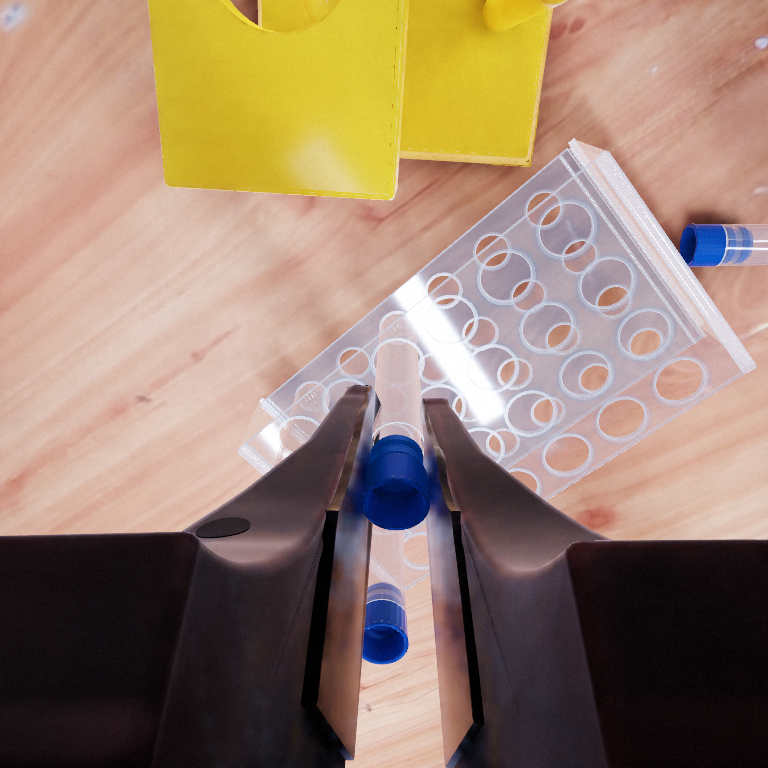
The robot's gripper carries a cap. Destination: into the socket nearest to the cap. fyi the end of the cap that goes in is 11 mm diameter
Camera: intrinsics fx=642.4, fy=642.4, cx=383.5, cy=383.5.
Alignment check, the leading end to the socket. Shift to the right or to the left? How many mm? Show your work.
Leading end at (396, 452), socket at (397, 446)
Gap along the axis ≈ 3.3 mm
Pushed straight in, it lands at (396, 444)
Its miss has a component of 0.6 px to the left
Scale that way ≈ 4.66 px/mm
Offset = 0.6 / 4.66 = 0.1 mm
Final answer: 0.1 mm right

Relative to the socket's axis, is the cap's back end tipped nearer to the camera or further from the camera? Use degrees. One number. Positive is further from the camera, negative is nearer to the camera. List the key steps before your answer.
If it were straight, the cap would be seen about 32° from end-on
It's seen about 36° from end-on
Its back end leans 36 - 32 = 4° further from the camera, so its leading end points nearer to the camera
Final answer: 4

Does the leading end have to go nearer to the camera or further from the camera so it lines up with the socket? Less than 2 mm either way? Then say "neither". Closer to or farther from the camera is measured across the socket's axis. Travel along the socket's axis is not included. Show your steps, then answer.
Leading end at (396, 452), socket at (397, 446)
Gap along the axis ≈ 3.3 mm
Pushed straight in, it lands at (396, 444)
Its miss has a component of 2.4 px nearer to the camera
Scale that way ≈ 3.99 px/mm
Offset = 2.4 / 3.99 = 0.6 mm
Final answer: neither

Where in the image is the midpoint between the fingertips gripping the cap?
(396, 388)

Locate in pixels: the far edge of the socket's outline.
(396, 468)

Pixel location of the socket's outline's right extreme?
(423, 447)

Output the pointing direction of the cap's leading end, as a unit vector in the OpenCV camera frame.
[0.03, -0.50, 0.86]

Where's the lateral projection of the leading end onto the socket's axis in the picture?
(397, 454)
